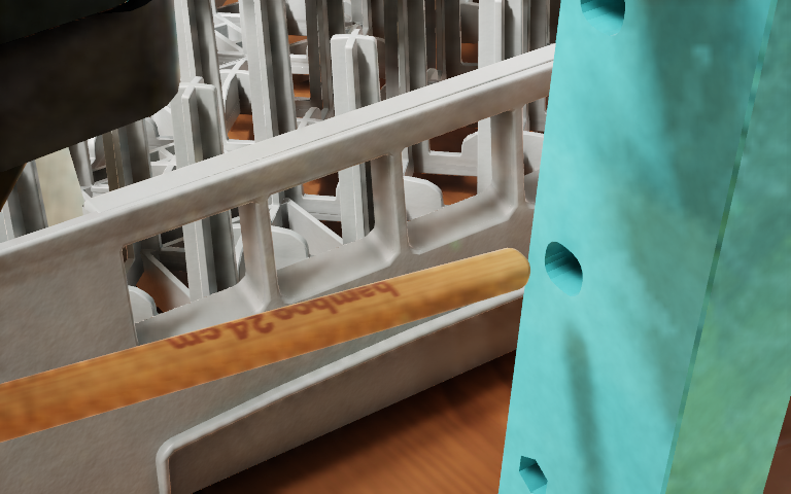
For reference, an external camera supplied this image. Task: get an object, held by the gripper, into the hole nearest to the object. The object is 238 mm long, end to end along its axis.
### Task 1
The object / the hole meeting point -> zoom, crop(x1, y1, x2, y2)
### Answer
crop(370, 160, 610, 400)
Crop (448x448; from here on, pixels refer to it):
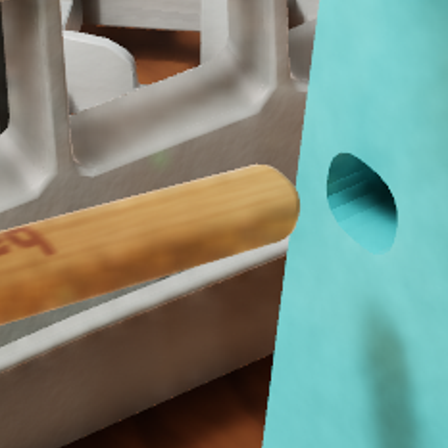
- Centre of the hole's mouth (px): [361, 203]
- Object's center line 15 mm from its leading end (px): [157, 233]
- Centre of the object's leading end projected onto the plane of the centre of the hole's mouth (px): [364, 162]
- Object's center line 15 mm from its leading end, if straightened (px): [153, 254]

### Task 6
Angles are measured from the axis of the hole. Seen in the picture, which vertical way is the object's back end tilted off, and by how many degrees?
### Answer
Up, 6°

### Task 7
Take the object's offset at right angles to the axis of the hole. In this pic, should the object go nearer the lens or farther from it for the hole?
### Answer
Farther

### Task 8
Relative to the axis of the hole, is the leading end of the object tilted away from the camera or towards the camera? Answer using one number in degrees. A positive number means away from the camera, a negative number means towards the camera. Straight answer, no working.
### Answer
+7
